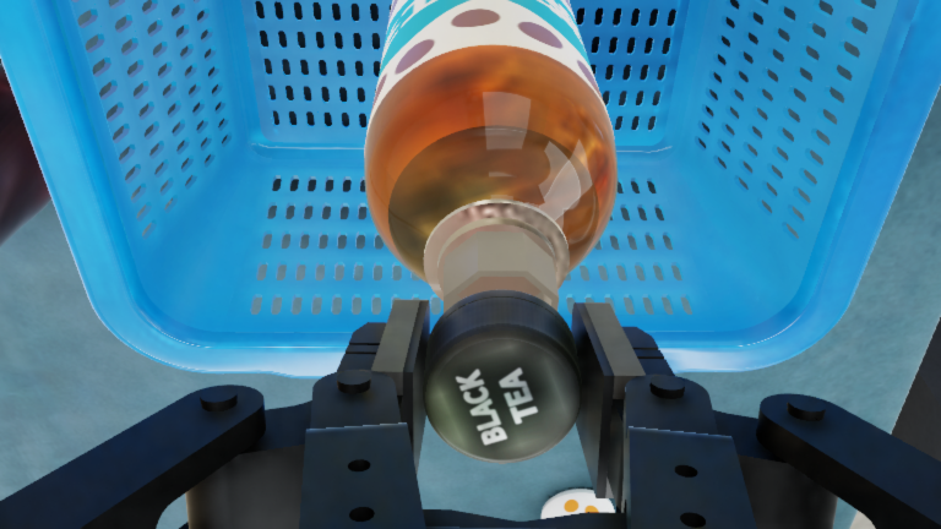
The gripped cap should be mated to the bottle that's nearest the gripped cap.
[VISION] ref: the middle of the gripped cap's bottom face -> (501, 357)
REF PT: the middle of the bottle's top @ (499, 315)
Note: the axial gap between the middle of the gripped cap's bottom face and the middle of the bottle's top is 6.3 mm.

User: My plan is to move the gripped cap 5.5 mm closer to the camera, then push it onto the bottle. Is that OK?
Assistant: No. Swing the gripped cap's rear end 15° farther from the camera, pivoting on its leading end. Then make that move, and push it straight on.
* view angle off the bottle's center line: 41°
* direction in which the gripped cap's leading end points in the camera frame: [0.02, -0.38, 0.93]
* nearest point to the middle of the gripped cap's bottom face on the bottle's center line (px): (501, 337)
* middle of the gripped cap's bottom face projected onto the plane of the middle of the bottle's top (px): (499, 335)
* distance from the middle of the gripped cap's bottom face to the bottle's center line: 5.5 mm
